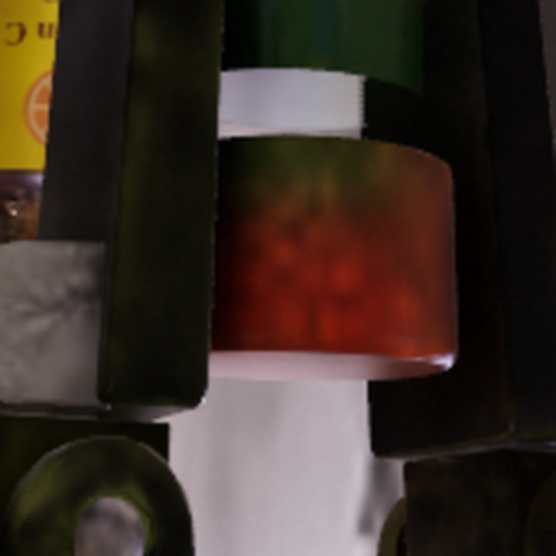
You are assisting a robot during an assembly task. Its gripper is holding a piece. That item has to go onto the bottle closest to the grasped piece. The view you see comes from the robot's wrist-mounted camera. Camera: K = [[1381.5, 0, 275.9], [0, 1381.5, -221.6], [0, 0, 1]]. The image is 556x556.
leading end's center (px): (296, 169)
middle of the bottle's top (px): (293, 102)
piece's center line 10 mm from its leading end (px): (294, 296)
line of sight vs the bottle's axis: 77 degrees
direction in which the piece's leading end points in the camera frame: [0.02, -0.88, 0.47]
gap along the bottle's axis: 6.0 mm
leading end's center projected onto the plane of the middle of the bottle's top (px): (298, 98)
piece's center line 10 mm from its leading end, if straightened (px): (292, 297)

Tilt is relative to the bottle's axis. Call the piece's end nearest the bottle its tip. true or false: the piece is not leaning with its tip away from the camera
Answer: false

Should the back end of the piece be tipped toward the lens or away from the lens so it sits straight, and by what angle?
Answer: Away from the lens, 2°

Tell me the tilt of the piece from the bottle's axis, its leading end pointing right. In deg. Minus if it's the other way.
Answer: -1
